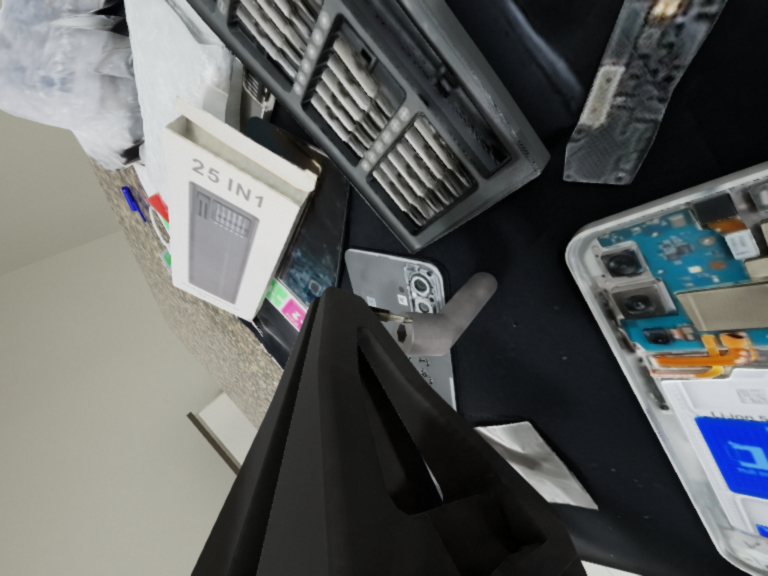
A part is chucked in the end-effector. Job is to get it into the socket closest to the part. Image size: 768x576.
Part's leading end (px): (411, 321)
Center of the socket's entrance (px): (401, 333)
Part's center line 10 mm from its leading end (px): (385, 315)
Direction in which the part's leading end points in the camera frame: [0.91, 0.23, 0.33]
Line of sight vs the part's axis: 64°
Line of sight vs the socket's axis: 62°
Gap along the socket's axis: 0.7 mm
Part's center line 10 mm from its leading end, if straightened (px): (385, 320)
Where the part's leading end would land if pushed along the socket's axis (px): (413, 321)
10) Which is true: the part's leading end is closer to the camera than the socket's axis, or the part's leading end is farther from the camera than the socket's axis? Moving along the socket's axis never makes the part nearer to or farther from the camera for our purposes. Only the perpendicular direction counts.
Closer
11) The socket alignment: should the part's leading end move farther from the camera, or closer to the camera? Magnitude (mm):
8.5 mm farther
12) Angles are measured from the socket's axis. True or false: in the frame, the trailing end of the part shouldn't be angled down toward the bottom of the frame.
False
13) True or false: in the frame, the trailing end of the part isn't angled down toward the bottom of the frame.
True
